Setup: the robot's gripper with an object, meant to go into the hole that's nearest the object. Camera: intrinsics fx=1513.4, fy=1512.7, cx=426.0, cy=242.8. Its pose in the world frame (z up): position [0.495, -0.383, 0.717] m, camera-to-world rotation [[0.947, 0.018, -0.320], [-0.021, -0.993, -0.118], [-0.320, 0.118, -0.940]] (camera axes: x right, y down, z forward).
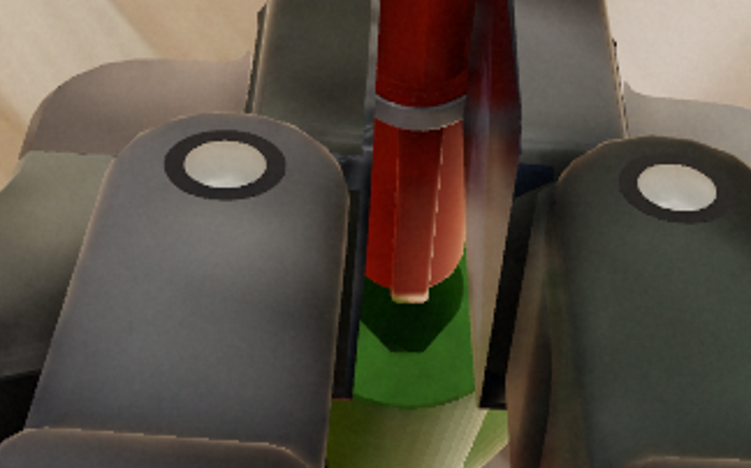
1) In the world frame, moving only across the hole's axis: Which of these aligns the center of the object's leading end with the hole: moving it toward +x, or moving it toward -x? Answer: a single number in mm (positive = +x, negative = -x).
1
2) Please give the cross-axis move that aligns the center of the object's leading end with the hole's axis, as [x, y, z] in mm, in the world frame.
[0.9, 3.4, -3.1]
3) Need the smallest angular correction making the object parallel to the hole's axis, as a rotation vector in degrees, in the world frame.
[-1, 4, -3]
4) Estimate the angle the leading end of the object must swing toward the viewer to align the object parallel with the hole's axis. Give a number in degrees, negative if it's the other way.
1
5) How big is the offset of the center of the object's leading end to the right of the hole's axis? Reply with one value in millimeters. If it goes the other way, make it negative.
-1
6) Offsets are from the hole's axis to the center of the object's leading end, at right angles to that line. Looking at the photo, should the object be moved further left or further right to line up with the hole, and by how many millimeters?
Further right, 1 mm
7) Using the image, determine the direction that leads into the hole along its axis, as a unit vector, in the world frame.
[-0.39, -0.56, -0.73]
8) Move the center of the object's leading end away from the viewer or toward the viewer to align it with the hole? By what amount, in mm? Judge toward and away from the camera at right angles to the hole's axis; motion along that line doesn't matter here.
Away, 5 mm
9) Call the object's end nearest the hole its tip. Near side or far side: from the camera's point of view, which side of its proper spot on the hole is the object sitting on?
Near side
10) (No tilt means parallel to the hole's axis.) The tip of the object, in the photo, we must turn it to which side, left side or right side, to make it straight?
left
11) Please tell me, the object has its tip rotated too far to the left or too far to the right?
Too far to the right.
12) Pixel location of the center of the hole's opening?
(404, 290)
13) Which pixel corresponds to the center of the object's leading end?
(407, 248)
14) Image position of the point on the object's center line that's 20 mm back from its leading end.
(414, 143)
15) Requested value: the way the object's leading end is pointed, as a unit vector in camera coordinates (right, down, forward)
[-0.04, 0.46, 0.89]
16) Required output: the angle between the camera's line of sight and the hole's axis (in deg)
26 deg
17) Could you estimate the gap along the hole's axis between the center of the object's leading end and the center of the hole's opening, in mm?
19 mm
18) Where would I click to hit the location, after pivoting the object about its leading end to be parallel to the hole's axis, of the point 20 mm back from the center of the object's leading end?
(433, 143)
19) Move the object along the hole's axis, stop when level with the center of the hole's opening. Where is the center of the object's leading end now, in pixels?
(387, 325)
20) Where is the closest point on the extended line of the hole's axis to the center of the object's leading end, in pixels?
(424, 210)
